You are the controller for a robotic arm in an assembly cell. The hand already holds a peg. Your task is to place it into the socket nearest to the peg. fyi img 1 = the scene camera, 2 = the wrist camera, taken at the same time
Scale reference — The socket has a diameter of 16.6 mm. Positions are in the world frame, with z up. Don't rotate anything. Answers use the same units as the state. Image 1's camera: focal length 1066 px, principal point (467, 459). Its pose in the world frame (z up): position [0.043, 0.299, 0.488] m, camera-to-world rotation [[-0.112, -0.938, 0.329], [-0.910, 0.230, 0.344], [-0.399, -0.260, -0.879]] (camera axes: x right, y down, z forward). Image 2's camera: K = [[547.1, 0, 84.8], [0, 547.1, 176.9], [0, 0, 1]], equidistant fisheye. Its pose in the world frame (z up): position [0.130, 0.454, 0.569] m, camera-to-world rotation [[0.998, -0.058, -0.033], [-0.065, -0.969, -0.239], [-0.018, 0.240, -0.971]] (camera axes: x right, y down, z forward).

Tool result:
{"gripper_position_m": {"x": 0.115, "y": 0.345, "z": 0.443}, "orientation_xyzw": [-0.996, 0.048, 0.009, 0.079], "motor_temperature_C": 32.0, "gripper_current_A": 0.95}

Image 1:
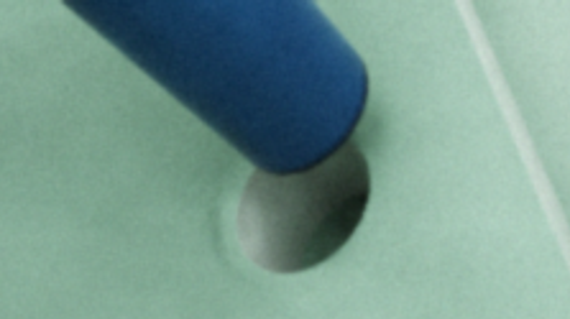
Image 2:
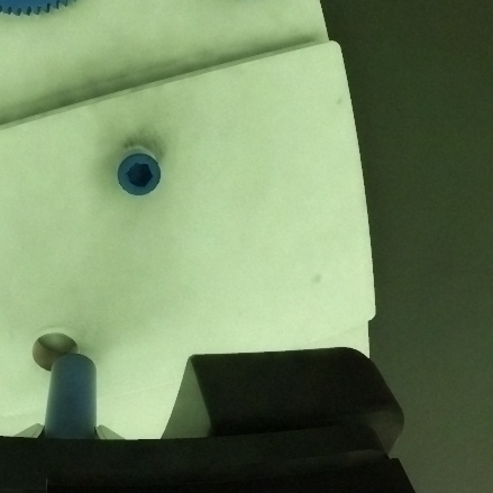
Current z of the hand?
0.443

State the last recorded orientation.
[-0.996, 0.048, 0.009, 0.079]
